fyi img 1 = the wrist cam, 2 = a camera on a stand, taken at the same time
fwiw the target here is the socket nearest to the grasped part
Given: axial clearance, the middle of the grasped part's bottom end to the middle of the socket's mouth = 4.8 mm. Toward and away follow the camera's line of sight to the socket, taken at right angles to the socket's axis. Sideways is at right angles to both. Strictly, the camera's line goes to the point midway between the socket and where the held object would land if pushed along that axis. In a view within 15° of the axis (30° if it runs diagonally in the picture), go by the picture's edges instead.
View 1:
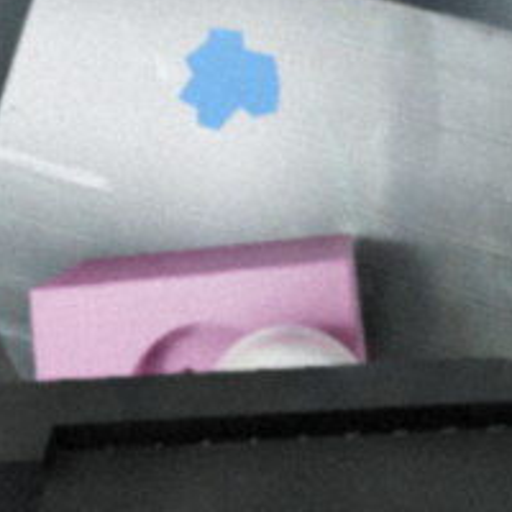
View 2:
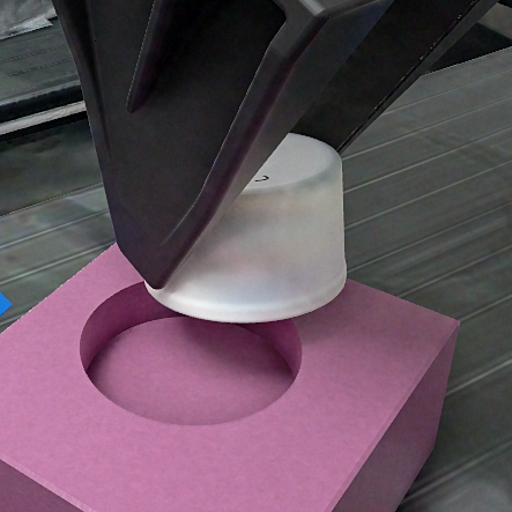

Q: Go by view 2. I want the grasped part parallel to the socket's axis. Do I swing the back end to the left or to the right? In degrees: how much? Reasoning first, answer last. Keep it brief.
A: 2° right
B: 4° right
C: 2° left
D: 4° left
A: Leading end at (243, 275)
10 mm back along its center line: (242, 230)
If it were straight, that would be at (245, 235)
The difference has a component of 3.4 px to the left
At about 5.06 px/mm, that's 3.4 / 5.06 = 0.7 mm
Its back end leans asin(0.7 / 10) = 4° that way, so its leading end points to the right
Final answer: B
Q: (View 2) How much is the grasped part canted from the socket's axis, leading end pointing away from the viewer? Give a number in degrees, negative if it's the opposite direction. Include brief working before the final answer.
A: If it were straight, the grasped part would be seen about 53° from end-on
It's seen about 64° from end-on
Its back end leans 64 - 53 = 11° away from the viewer, so its leading end points toward the viewer
Final answer: -11
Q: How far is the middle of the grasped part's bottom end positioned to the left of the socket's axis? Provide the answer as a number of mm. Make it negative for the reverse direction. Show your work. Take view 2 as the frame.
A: Leading end at (243, 275), socket at (189, 342)
Gap along the axis ≈ 4.8 mm
Pushed straight in, it lands at (242, 293)
Its miss has a component of 51.2 px to the right
Scale that way ≈ 5.03 px/mm
Offset = 51.2 / 5.03 = 10.2 mm
Final answer: -10.2
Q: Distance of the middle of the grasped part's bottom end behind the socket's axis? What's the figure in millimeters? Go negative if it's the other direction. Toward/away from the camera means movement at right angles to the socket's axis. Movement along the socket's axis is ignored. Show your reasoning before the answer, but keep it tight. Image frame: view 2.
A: View 2: leading end at (243, 275), socket at (189, 342)
View 1: leading end at (288, 420), socket at (211, 415)
Let g be the gap along the axis, d the offset away from view 2's camera, and s the offset to the right in view 2
s ≈ 10.2 mm
In view 2 it looks 13.8 mm out along the axis: 0.75 g + 0.66 d - 0.02 s = 13.8
In view 1 it looks -6.8 mm out along the axis: 0.43 g - 0.81 d + 0.4 s = -6.8
Solving: g = 4.7 mm, d = 15.9 mm
Final answer: +15.9
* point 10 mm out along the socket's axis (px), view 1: (201, 434)
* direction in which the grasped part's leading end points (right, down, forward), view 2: [0.08, 0.94, 0.34]
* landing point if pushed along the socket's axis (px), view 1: (290, 411)
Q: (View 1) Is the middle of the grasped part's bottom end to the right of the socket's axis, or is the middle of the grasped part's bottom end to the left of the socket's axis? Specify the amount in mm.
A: right, 17.1 mm
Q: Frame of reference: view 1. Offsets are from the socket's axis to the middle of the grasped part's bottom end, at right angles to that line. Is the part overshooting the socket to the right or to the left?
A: right
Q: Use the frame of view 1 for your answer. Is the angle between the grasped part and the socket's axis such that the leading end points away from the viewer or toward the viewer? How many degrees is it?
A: away, 12°
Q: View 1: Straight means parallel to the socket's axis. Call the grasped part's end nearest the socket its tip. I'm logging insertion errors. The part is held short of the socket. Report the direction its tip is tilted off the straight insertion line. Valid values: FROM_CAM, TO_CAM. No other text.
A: FROM_CAM
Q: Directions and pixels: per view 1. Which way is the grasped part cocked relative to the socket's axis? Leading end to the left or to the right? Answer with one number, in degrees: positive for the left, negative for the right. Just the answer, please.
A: +3
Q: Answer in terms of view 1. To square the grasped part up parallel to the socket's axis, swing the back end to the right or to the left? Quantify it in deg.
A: left, 3°
